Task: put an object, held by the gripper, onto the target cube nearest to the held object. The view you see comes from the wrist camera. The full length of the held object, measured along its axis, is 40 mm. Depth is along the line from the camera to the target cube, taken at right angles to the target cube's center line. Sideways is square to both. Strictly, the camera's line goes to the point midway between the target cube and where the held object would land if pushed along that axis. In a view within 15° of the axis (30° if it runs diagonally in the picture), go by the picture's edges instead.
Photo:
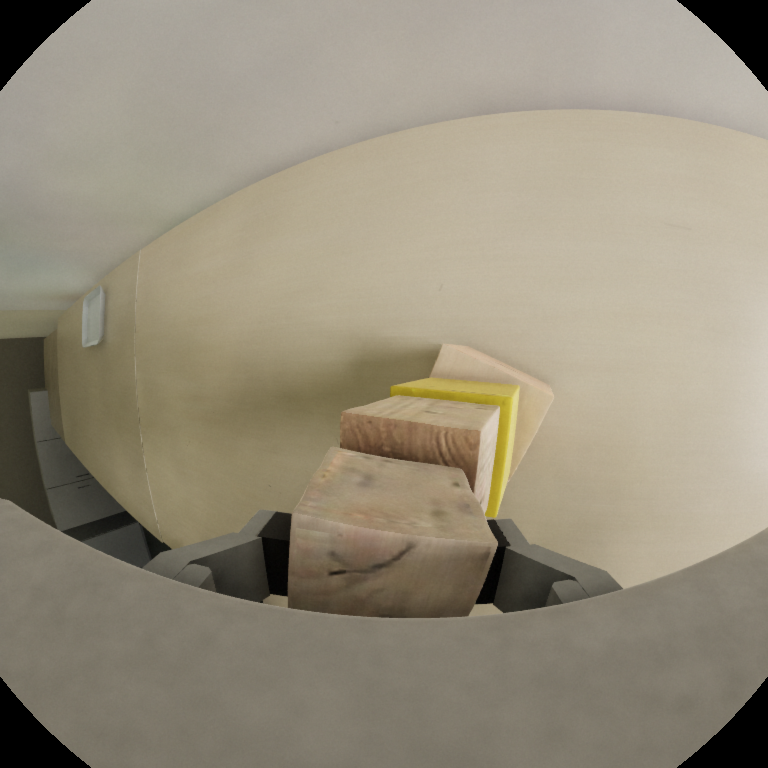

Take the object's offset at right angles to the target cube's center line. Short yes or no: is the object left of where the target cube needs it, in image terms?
No

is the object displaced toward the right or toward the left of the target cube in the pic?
toward the right

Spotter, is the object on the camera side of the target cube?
No

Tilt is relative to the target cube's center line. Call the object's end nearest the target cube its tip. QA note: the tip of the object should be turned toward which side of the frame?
Right

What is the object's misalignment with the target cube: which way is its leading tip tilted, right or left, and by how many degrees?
Left, 20 degrees

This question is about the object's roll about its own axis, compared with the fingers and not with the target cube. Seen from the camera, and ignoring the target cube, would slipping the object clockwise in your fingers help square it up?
No

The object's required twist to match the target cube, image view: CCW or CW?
CCW

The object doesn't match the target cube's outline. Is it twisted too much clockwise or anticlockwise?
clockwise

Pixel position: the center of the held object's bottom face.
[385, 515]

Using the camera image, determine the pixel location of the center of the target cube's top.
[400, 491]

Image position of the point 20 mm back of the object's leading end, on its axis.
[383, 552]

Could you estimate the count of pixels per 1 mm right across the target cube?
2.9

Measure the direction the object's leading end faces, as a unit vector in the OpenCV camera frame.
[0.03, -0.13, 0.99]

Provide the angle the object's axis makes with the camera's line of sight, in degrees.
30

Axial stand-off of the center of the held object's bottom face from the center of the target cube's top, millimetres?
11.8 mm

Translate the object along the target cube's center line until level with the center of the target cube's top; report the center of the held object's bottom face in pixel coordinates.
[400, 501]

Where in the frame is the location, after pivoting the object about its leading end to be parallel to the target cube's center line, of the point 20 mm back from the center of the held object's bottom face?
[352, 545]

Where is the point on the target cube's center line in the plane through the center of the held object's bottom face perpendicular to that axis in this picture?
[385, 504]
